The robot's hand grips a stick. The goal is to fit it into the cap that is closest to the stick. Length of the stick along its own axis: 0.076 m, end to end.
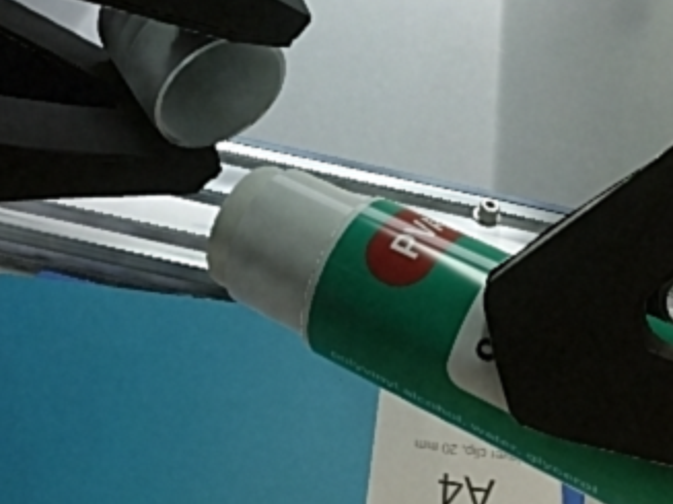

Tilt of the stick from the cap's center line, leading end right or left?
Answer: Left

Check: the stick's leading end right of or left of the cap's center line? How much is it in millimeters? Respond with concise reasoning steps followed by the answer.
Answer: Leading end at (243, 222), cap at (222, 92)
Gap along the axis ≈ 19.0 mm
Pushed straight in, it lands at (177, 124)
Its miss has a component of 54.7 px left
Scale that way ≈ 7.6 px/mm
Offset = 54.7 / 7.6 = 7.2 mm
=> Left, 7.2 mm

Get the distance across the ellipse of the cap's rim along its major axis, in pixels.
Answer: 134 px

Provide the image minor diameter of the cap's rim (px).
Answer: 86 px

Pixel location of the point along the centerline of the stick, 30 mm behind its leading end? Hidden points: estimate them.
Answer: (458, 326)

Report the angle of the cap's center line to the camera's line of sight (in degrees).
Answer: 50 degrees

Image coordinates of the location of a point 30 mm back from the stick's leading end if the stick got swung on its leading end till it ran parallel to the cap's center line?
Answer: (373, 417)
